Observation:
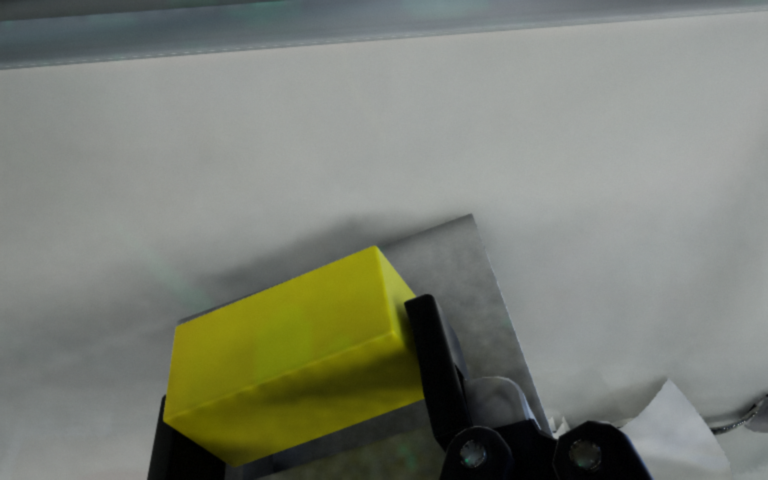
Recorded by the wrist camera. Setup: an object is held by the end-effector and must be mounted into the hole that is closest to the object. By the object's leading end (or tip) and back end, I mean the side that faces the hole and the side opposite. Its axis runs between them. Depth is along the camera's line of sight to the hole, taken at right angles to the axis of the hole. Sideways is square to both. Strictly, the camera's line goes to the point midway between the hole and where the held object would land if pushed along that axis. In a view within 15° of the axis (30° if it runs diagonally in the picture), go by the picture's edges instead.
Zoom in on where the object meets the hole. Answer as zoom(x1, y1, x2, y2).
zoom(170, 80, 570, 480)
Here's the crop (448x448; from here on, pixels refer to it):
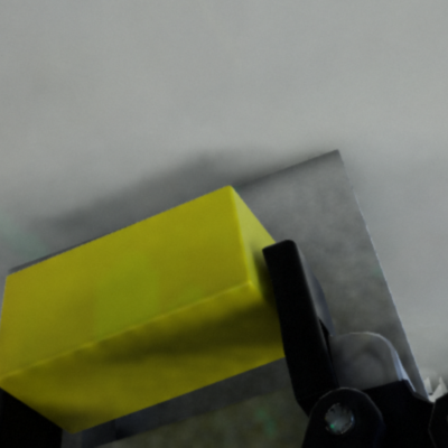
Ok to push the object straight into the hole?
Not yet. Swing the object's back end 3 degrees toward the camera, pivoting on its leading end. Then push it straight in.
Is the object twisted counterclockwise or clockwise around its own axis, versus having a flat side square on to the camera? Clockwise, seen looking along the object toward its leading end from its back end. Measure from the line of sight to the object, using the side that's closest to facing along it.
Clockwise
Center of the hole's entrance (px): (193, 358)
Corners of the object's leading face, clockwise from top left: (75, 334), (287, 253), (310, 351), (68, 437)
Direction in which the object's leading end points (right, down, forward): [0.39, 0.65, 0.65]
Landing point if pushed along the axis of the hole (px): (194, 357)
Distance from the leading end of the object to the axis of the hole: 0.3 mm
